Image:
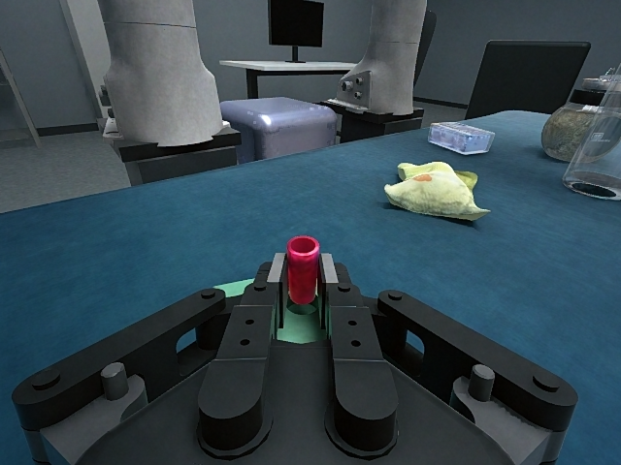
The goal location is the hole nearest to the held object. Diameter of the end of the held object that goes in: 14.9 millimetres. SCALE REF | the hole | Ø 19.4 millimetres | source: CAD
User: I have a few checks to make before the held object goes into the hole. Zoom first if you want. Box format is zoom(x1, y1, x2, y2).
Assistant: zoom(230, 190, 370, 330)
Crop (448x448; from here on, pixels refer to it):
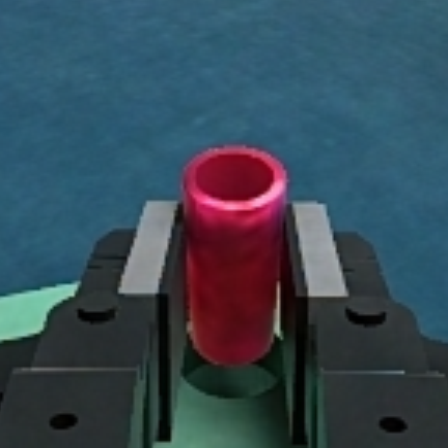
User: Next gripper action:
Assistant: Swing the held object's tail end 4° further from the camera, pivoting on its leading end. Shift the held object 2.8 mm nearer to the camera. Then guide it straight in.
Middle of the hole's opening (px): (232, 356)
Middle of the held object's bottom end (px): (232, 336)
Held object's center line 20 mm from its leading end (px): (233, 251)
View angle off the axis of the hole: 45°
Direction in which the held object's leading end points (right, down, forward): [-0.02, 0.82, 0.58]
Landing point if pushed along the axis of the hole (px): (232, 344)
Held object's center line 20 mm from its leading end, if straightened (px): (235, 246)
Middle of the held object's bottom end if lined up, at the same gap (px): (232, 348)
